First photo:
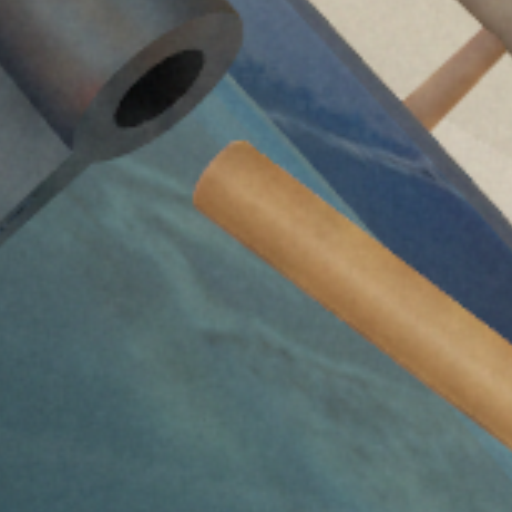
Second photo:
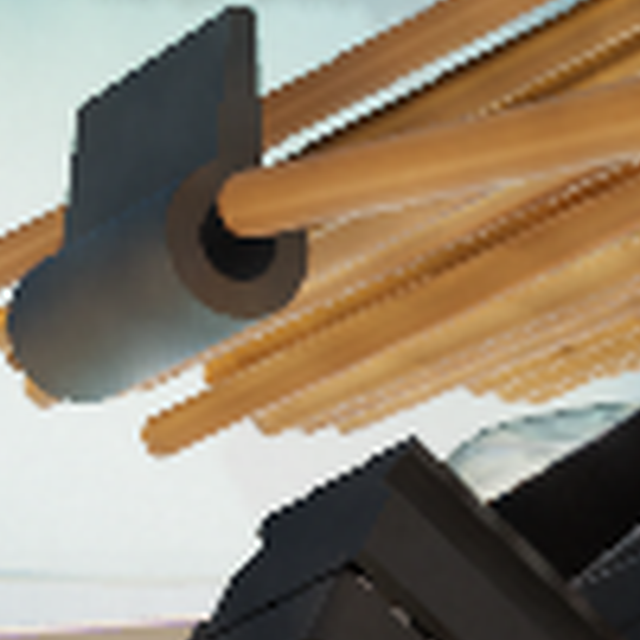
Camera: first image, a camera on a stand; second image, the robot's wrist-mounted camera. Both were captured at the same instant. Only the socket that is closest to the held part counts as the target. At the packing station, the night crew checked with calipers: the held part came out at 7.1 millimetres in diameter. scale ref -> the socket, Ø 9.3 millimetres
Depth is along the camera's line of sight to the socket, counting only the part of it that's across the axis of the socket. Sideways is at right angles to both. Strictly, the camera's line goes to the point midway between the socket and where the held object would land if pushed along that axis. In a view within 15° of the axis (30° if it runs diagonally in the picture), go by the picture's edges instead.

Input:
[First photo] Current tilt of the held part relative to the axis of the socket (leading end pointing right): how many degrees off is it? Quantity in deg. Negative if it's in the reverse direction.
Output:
-12

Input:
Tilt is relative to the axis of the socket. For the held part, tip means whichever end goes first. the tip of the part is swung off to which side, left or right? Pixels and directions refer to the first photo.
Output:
left

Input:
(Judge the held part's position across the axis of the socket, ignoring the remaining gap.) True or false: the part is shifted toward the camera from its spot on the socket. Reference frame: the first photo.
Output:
False

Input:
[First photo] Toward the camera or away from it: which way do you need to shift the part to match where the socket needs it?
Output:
Toward

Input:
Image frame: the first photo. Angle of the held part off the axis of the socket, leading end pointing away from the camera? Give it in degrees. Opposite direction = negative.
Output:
-3
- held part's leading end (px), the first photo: [216, 171]
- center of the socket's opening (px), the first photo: [159, 89]
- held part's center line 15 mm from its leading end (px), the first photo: [355, 278]
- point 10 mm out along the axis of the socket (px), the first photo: [234, 177]
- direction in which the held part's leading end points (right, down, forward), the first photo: [-0.79, -0.60, 0.11]
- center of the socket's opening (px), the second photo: [238, 239]
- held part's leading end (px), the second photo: [248, 204]
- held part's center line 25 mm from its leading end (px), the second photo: [349, 181]
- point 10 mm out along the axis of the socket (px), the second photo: [284, 214]
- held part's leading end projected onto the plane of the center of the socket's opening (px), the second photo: [214, 223]
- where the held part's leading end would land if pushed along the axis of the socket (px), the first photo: [161, 105]

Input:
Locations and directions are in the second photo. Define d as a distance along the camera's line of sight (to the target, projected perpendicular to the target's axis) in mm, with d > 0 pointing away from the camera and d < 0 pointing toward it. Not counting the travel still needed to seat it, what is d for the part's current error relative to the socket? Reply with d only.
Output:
-2

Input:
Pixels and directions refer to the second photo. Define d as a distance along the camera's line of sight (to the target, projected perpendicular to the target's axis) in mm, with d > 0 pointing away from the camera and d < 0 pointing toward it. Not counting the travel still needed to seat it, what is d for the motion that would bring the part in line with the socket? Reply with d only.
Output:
2

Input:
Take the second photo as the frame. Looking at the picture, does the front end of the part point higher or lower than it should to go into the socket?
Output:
higher

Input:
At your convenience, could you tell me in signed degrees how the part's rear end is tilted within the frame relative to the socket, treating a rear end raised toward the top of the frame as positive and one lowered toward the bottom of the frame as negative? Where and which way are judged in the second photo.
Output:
-7°
